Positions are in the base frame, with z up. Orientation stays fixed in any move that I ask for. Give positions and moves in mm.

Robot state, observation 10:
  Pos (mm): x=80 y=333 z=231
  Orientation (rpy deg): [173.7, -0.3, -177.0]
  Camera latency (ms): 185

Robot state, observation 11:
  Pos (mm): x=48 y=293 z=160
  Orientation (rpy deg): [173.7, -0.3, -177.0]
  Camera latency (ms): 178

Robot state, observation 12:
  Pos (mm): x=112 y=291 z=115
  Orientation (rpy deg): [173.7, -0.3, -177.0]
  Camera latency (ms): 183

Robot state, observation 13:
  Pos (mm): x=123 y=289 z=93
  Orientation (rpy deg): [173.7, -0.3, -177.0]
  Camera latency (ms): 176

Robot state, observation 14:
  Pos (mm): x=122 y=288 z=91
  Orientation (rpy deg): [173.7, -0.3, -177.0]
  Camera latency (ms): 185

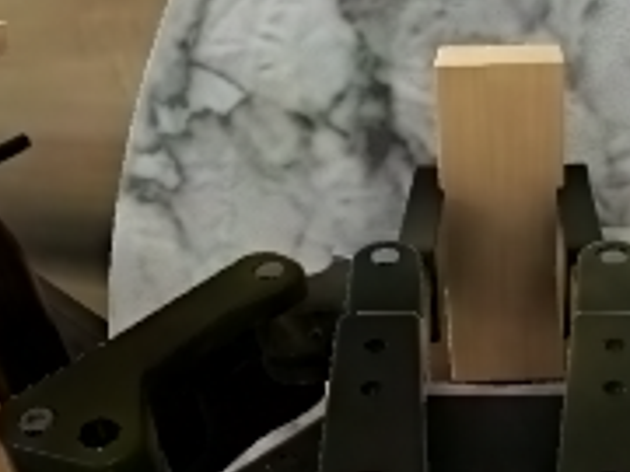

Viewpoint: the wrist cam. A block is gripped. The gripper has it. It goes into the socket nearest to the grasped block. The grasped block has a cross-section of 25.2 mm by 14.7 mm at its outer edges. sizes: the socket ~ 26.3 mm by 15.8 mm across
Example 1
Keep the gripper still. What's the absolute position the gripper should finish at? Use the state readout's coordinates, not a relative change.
x=122 y=288 z=91
